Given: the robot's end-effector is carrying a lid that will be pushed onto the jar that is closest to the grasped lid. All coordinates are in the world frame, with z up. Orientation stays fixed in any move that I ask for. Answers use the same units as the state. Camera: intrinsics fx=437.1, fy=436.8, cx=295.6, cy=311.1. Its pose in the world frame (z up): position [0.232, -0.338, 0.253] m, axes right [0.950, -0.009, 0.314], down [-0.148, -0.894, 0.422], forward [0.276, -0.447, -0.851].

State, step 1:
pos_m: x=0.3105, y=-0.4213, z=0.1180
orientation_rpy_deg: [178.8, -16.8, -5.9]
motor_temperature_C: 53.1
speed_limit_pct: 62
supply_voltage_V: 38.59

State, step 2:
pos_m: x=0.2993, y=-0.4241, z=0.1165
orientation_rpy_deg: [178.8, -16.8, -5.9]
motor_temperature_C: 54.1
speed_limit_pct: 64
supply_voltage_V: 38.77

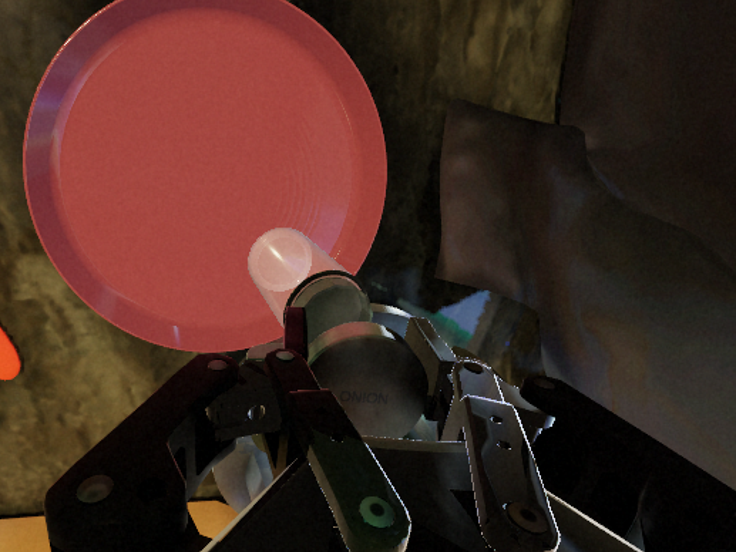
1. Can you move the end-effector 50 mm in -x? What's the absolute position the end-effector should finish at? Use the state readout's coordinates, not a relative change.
x=0.2493, y=-0.4241, z=0.1165

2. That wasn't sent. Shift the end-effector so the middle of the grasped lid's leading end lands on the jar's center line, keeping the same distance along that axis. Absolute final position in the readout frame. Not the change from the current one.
x=0.3104, y=-0.4265, z=0.1165
